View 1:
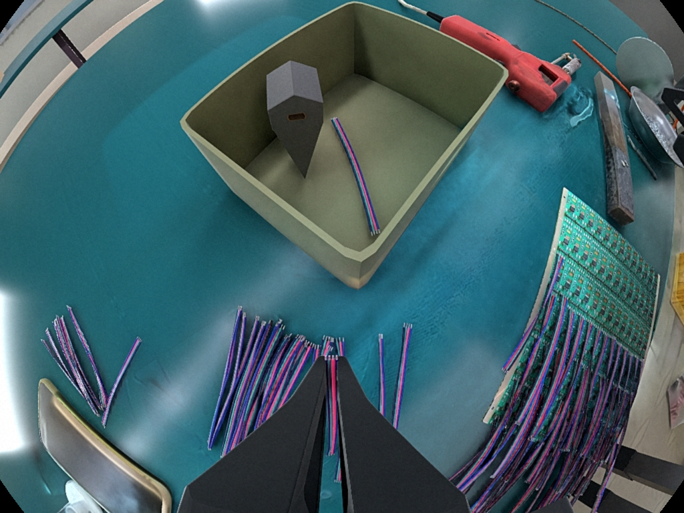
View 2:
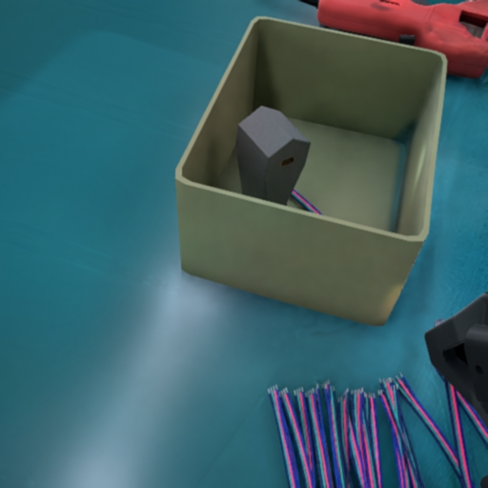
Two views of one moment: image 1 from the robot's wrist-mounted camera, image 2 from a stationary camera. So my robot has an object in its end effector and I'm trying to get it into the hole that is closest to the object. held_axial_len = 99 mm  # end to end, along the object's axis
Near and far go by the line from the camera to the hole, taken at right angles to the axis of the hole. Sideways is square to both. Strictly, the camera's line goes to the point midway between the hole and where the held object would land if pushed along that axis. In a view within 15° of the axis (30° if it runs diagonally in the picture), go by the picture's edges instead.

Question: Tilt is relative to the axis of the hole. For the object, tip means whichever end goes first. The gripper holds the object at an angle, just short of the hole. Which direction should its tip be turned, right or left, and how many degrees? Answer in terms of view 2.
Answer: Left, 32 degrees
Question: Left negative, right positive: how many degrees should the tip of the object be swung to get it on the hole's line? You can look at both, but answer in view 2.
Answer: -32°
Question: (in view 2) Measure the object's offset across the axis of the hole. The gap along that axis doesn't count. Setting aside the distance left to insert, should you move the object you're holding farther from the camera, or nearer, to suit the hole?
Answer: Farther
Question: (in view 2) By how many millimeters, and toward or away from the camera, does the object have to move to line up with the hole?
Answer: 2.2 mm away from the camera.
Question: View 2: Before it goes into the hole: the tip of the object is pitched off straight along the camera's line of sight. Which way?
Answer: Toward the lens
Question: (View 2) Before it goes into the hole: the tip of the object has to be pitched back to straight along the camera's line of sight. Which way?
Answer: Away from the lens
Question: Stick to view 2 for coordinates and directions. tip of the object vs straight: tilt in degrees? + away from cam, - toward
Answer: -33°
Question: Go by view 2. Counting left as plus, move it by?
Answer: 1.7 mm
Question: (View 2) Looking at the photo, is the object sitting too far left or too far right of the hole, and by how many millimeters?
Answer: Too far right, 1.7 mm
